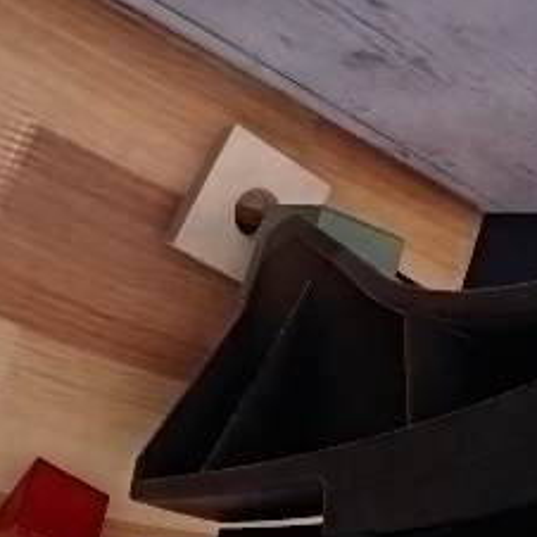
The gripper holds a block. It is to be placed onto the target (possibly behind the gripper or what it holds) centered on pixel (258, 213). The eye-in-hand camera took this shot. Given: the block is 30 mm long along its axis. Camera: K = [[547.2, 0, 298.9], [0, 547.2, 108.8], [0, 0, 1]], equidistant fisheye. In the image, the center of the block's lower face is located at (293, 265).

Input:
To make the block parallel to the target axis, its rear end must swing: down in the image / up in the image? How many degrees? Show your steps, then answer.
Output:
Leading end at (293, 265)
10 mm back along its center line: (311, 268)
If it were straight, that would be at (311, 269)
The difference has a component of 0.5 px up in the image
At about 3.51 px/mm, that's 0.5 / 3.51 = 0.1 mm
Its rear end leans asin(0.1 / 10) = 1° that way, so its leading end points down in the image
So: 1 degree down
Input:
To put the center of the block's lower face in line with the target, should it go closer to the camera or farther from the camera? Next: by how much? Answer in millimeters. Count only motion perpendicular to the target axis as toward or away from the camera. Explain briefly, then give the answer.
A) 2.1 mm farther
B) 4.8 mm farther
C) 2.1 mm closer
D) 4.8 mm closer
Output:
Leading end at (293, 265), target at (258, 213)
Gap along the axis ≈ 19.0 mm
Pushed straight on, it lands at (264, 258)
Its miss has a component of 13.2 px farther from the camera
Scale that way ≈ 2.74 px/mm
Offset = 13.2 / 2.74 = 4.8 mm
So: D
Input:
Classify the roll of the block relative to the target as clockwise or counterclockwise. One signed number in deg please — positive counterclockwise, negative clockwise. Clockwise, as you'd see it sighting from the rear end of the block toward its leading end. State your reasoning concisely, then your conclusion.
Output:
Across its leading end, its midline runs from (278, 311) to (307, 219)
Matched to the target, that would run from (273, 309) to (312, 221)
So it's rolled about 8° counterclockwise
So: 8
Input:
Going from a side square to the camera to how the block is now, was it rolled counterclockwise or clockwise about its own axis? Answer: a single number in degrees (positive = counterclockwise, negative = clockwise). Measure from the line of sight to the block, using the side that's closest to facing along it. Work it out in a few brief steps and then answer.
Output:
Across its leading end, its midline runs from (278, 311) to (307, 219)
Square to the camera, that would run from (283, 312) to (303, 217)
So it's rolled about 6° clockwise
So: -6
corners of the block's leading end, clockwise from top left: (267, 202), (345, 233), (318, 322), (235, 298)
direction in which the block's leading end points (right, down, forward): [-0.51, 0.14, 0.85]
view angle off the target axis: 27 degrees
